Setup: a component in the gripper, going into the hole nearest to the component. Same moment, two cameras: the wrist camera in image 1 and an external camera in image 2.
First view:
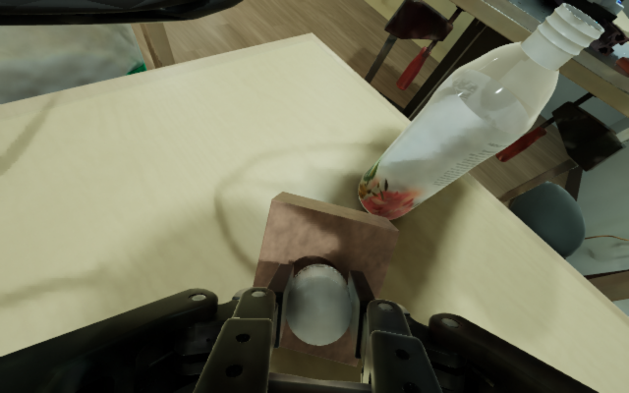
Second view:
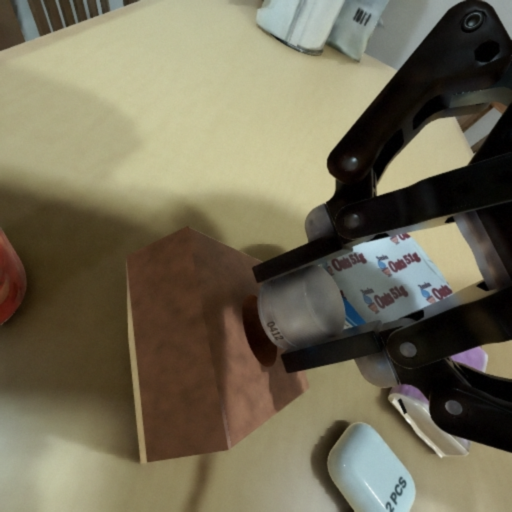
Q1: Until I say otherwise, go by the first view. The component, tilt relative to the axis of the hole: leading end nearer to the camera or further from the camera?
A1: Further

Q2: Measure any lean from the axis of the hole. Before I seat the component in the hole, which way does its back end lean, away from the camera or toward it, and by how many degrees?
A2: Toward the camera, by 16.7 degrees.

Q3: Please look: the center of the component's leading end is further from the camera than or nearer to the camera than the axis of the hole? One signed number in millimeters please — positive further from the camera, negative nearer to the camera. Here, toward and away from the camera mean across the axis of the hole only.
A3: 0.1
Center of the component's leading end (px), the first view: (318, 295)
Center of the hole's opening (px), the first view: (312, 282)
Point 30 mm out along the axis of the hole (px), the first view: (308, 316)
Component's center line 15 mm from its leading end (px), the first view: (318, 304)
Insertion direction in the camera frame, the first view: [0.06, -0.16, 0.99]
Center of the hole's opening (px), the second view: (260, 329)
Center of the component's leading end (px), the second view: (281, 313)
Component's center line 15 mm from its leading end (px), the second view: (309, 304)
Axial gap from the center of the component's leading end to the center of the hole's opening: 12.0 mm
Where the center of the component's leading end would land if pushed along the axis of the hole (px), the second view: (258, 320)
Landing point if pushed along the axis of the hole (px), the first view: (319, 283)
